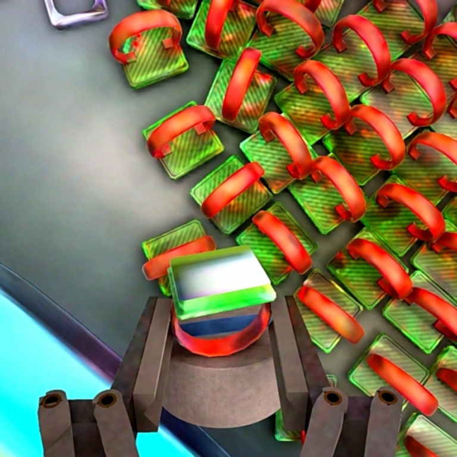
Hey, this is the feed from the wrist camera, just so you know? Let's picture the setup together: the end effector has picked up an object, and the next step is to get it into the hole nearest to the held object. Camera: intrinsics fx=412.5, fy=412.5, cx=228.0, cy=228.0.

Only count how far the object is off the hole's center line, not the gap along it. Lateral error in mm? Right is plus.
1.2 mm

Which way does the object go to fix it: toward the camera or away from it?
Away from the camera, 25.8 mm.

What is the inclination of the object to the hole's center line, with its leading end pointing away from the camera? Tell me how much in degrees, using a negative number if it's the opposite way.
9

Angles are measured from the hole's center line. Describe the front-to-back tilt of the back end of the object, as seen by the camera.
Leaning toward the camera

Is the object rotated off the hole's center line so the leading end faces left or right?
Right

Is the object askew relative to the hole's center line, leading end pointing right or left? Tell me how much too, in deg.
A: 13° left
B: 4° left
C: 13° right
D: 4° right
D

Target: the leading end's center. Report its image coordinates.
[225, 349]

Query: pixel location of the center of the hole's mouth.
[222, 325]

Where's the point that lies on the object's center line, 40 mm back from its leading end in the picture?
[218, 284]

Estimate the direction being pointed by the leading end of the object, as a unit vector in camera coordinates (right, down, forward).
[0.07, 0.90, 0.44]

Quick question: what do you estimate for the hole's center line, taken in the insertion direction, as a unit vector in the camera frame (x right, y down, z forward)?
[0.01, 0.96, 0.29]

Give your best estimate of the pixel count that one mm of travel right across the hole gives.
1.7

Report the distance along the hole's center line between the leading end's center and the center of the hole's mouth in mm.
1.1 mm

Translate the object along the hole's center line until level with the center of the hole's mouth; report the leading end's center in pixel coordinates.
[225, 351]

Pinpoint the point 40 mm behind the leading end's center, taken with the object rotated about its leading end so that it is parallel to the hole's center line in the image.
[224, 277]
